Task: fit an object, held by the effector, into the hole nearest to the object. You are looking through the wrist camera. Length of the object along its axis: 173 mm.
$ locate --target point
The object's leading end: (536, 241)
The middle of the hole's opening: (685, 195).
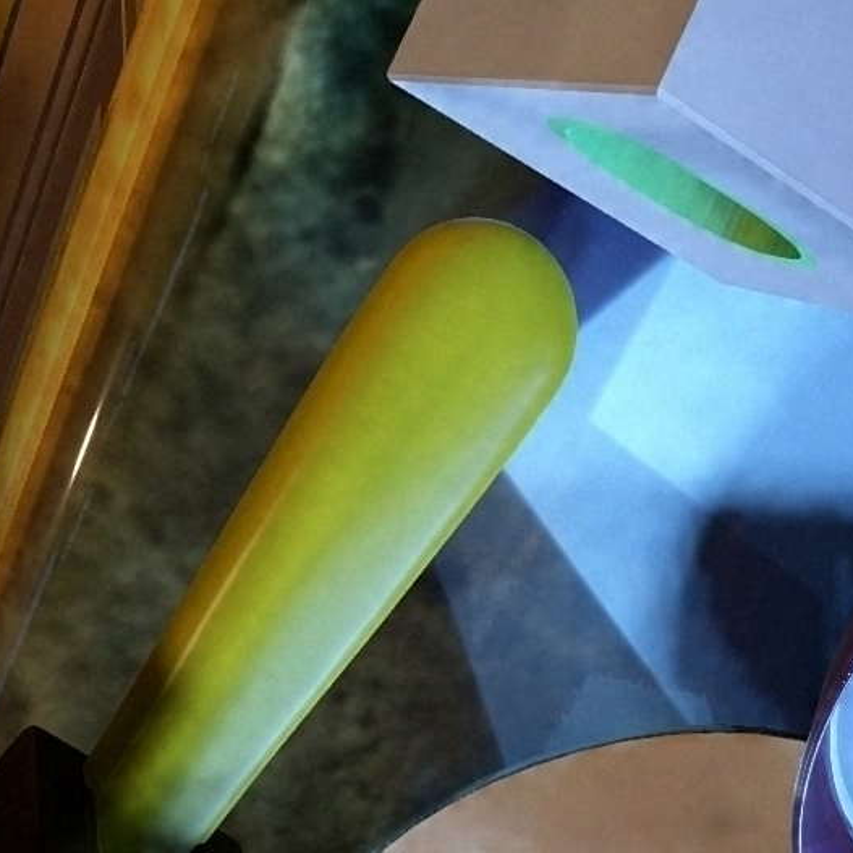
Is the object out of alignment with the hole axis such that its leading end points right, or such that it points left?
right

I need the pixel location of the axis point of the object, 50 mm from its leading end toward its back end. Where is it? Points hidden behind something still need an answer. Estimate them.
(237, 666)

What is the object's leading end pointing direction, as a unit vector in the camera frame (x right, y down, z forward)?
[0.58, -0.81, 0.10]

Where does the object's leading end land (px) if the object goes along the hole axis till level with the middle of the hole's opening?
(579, 149)

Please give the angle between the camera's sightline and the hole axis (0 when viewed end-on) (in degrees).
77.5°

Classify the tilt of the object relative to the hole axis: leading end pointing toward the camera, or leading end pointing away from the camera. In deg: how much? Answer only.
away, 3.1°

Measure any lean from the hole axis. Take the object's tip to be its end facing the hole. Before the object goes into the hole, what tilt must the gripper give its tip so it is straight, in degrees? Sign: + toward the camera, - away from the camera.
+3.1°
